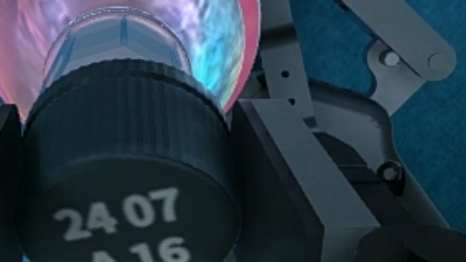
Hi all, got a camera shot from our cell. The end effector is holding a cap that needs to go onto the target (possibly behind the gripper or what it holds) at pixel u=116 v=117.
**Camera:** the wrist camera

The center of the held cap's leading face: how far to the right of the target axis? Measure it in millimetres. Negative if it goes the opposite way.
1.6

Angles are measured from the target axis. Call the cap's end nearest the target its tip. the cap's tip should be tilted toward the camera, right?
no

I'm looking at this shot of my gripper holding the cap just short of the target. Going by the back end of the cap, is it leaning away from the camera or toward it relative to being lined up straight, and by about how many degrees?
Away from the camera, 16.5°

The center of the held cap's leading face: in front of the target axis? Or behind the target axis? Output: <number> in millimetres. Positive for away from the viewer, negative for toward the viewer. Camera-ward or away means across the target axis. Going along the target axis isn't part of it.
2.0

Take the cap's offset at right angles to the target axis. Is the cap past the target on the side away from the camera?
Yes

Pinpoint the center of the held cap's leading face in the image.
[126, 143]

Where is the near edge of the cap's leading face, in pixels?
[128, 56]

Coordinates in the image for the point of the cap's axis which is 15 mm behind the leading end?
[128, 216]

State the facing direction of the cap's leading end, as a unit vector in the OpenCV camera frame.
[-0.03, -0.68, 0.73]

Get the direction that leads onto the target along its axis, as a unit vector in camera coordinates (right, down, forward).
[-0.02, -0.44, 0.90]

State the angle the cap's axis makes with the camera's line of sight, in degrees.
41.0°

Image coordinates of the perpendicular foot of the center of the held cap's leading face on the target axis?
[116, 131]

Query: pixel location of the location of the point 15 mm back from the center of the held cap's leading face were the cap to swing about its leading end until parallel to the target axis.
[127, 191]
